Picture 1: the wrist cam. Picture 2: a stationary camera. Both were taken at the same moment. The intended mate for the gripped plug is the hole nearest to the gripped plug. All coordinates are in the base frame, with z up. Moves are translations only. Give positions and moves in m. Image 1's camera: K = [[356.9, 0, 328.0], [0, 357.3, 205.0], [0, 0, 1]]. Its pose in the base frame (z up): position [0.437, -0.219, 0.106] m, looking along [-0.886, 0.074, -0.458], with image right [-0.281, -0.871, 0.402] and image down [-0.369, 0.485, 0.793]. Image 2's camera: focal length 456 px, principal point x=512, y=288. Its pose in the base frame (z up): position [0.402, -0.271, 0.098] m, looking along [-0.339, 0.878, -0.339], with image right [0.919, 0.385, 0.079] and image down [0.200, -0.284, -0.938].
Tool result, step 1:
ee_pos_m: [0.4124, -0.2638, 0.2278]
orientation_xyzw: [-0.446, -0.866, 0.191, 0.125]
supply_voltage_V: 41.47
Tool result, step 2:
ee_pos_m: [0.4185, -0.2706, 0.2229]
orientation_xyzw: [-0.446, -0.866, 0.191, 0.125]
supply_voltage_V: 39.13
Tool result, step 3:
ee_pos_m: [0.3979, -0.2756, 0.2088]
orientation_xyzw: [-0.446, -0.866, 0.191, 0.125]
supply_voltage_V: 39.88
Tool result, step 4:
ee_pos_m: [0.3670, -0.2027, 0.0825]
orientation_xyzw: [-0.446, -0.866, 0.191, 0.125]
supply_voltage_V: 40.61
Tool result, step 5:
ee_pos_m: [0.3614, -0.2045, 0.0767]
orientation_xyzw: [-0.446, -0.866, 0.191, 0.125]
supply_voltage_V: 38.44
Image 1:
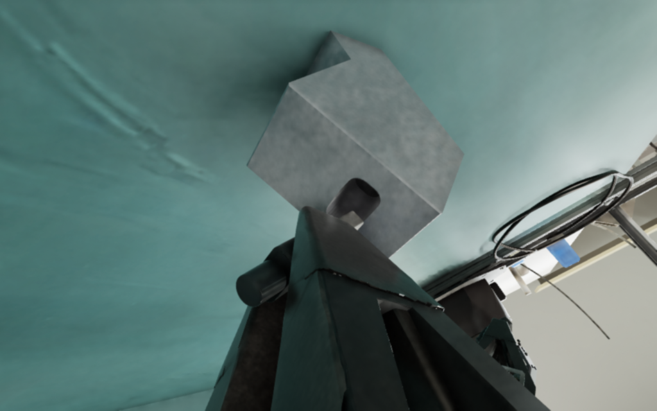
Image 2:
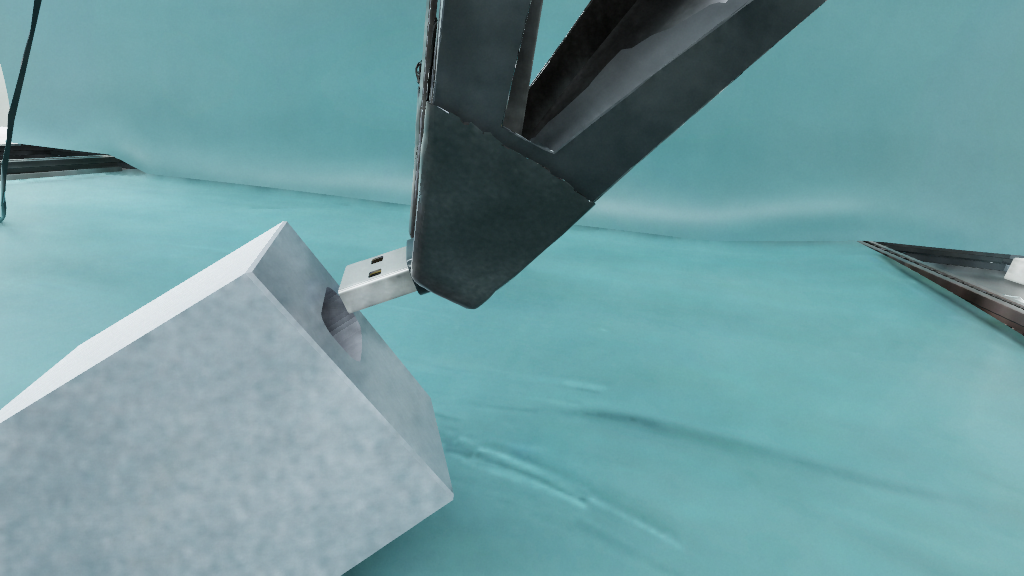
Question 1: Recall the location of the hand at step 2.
[0.4185, -0.2706, 0.2229]
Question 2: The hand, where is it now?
[0.3614, -0.2045, 0.0767]
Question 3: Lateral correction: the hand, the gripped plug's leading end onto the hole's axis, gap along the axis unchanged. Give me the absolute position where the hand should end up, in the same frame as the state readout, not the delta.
[0.3661, -0.2075, 0.0742]
